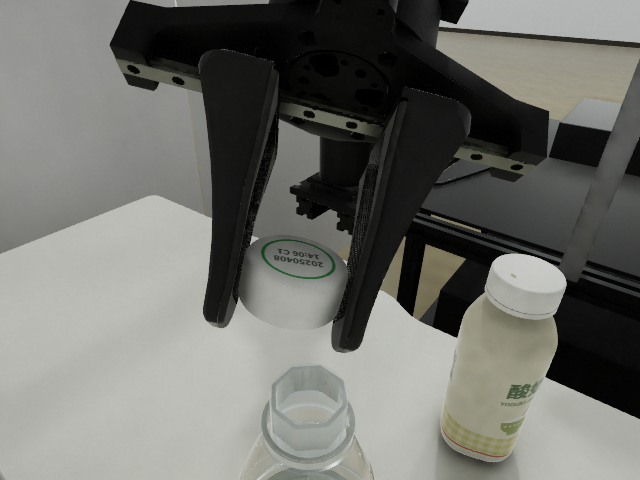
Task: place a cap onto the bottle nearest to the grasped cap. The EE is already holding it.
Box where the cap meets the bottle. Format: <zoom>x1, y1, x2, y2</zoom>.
<zoom>180, 230, 430, 480</zoom>
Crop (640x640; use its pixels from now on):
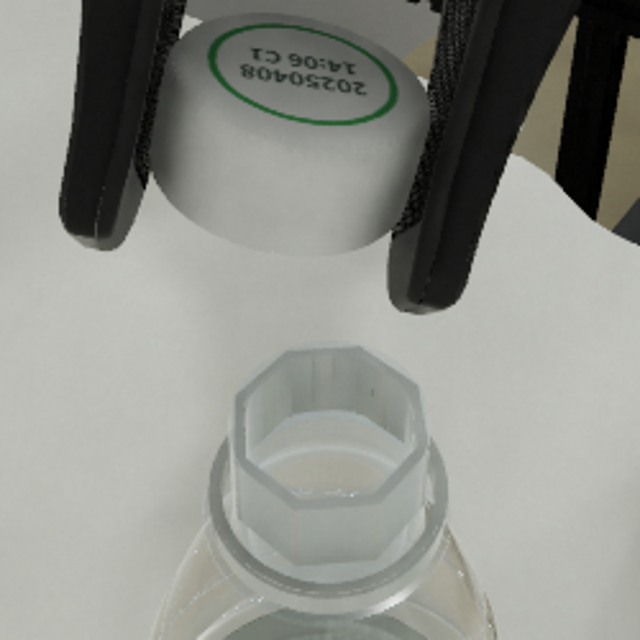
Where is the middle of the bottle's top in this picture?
(329, 417)
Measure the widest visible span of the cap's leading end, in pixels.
262
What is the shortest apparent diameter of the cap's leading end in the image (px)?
148
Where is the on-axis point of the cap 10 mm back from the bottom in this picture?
(296, 102)
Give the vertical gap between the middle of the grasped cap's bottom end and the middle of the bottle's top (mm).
29.5
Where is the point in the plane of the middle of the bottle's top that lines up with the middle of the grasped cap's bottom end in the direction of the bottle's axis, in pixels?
(283, 344)
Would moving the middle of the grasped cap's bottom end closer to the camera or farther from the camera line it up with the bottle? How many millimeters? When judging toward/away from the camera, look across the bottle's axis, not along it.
11.9 mm closer
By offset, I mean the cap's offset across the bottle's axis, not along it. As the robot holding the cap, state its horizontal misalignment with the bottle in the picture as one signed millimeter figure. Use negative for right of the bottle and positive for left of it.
+5.9 mm
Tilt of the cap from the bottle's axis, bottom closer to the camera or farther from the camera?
Closer
